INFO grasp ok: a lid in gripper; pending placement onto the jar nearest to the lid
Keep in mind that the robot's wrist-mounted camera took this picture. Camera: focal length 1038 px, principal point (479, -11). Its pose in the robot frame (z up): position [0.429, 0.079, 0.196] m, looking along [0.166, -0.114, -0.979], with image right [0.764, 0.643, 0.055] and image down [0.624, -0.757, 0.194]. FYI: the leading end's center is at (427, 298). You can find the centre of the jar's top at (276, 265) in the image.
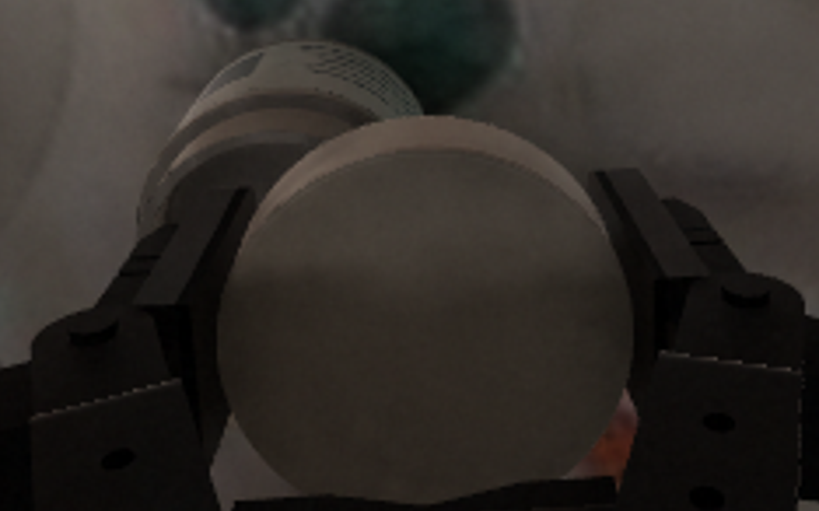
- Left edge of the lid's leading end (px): (234, 274)
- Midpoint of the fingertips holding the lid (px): (425, 249)
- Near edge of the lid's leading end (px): (457, 116)
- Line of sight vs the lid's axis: 28 degrees
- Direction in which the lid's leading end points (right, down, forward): [-0.05, -0.20, 0.98]
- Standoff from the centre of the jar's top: 19 mm
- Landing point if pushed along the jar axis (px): (426, 235)
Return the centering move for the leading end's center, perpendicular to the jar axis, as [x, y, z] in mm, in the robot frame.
[-14.5, -17.9, 0.0]
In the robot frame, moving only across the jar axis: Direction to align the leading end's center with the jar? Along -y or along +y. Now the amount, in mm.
-y, 18 mm
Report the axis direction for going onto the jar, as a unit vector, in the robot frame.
[0.00, 0.00, -1.00]
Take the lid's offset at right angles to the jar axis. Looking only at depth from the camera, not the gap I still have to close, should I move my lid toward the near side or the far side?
Toward the far side.
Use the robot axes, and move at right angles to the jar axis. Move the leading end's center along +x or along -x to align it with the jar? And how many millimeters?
-x, 14 mm
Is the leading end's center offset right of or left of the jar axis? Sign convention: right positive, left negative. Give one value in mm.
22
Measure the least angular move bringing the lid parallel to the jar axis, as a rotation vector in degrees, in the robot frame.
[0, 0, 0]
